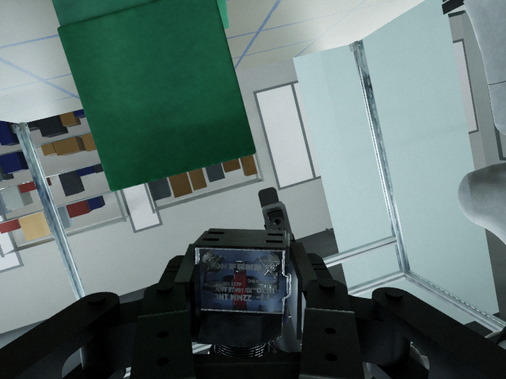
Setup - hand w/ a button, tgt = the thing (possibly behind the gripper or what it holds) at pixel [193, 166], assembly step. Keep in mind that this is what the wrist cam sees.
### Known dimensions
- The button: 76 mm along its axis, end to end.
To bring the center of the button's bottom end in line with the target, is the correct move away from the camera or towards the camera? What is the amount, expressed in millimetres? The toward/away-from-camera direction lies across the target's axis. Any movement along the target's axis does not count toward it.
Hard to tell from this view: somewhere between 5 mm towards and 20 mm away. A closer look or another angle would help.

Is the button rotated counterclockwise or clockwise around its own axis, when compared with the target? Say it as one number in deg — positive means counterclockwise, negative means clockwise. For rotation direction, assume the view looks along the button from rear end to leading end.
7

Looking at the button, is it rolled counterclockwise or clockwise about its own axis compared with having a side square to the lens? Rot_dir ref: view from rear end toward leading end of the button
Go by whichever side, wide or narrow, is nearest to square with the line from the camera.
counterclockwise

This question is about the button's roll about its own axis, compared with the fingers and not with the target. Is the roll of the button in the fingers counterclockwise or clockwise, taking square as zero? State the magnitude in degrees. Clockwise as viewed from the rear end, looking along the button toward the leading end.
7° counterclockwise

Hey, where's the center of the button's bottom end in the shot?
[243, 236]

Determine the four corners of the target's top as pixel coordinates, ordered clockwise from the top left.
[109, 192], [148, 174], [253, 147], [257, 153]

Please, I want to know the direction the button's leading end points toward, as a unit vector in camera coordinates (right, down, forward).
[0.01, -0.99, -0.13]

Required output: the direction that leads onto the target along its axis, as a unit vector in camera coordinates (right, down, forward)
[-0.26, -0.95, -0.15]

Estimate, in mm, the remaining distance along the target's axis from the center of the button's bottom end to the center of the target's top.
31 mm

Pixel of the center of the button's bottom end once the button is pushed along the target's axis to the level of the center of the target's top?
[221, 158]

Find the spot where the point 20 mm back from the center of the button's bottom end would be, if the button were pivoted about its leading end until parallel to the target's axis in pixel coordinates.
[257, 284]
